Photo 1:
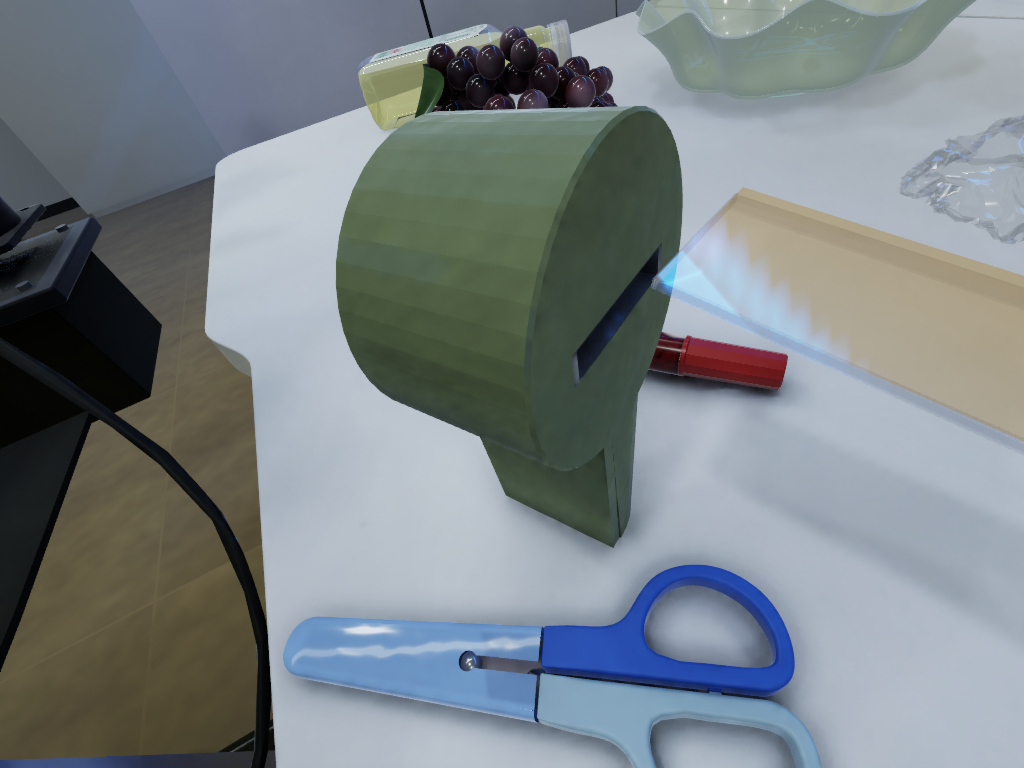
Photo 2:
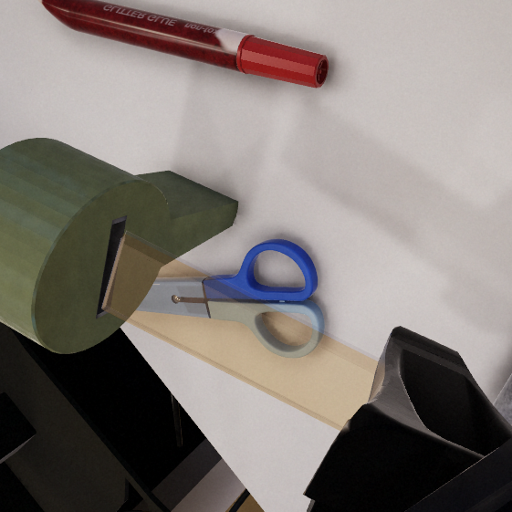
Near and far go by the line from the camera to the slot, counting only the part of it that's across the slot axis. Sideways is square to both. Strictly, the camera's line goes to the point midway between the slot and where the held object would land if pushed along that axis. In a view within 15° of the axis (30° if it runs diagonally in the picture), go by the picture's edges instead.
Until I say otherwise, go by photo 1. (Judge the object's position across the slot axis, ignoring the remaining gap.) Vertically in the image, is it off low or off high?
High
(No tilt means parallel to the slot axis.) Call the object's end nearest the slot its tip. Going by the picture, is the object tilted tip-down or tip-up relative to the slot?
tip-up
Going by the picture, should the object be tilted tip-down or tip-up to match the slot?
tip-down
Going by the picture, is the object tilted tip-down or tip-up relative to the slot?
tip-up
